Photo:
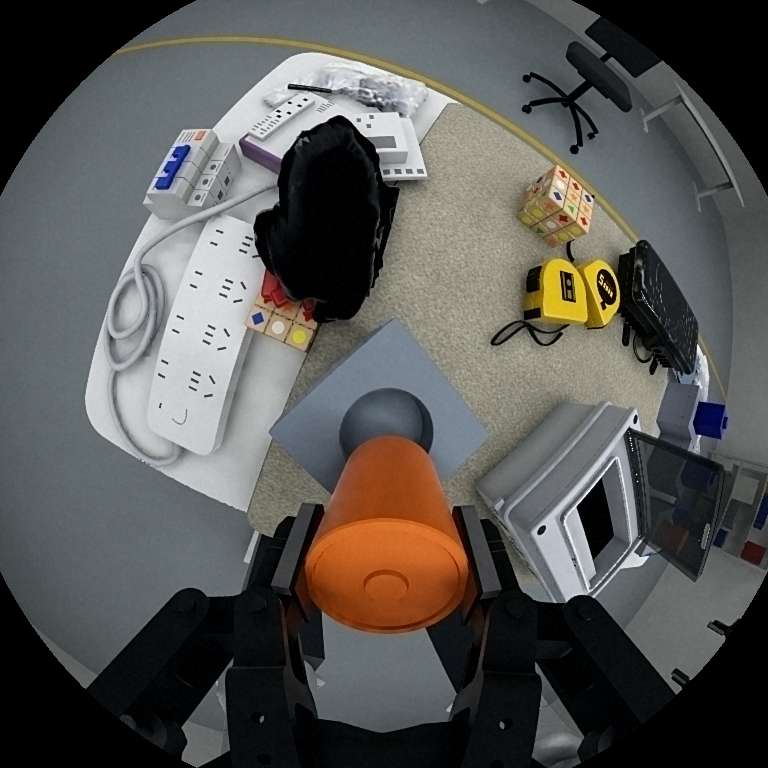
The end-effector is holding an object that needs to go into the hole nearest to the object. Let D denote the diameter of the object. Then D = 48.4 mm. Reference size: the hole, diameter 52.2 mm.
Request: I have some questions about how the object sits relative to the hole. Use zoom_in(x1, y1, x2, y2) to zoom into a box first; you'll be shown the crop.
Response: zoom_in(220, 300, 580, 660)
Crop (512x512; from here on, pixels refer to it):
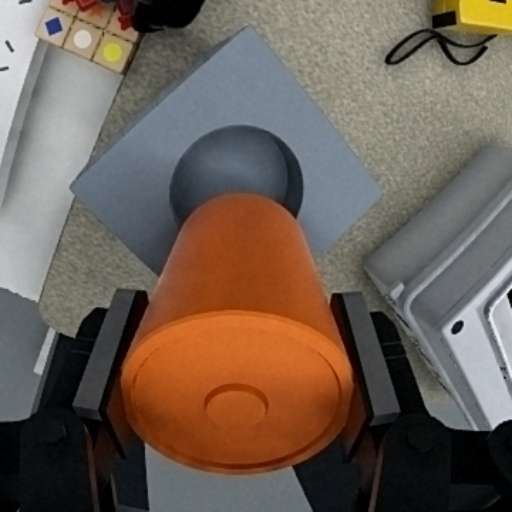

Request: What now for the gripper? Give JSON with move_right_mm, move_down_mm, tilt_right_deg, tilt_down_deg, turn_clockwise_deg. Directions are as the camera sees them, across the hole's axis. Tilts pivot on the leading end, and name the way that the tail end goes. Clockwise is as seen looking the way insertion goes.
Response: {"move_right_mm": 1.3, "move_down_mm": -21.0, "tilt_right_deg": 13, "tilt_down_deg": -1, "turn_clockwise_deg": 0}

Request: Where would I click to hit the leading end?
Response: (241, 254)

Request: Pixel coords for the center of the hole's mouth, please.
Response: (238, 193)

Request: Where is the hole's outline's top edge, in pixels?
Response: (239, 124)

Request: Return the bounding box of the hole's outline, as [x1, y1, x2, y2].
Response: [170, 125, 302, 257]

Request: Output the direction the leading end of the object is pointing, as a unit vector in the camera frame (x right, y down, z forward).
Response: [0.03, -0.09, 1.00]

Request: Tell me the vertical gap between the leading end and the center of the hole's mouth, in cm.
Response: 1.0

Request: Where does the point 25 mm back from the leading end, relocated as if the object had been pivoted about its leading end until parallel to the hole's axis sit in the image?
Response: (258, 284)

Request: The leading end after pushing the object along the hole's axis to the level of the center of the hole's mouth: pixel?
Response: (235, 245)

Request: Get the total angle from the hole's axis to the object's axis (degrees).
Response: 13.3
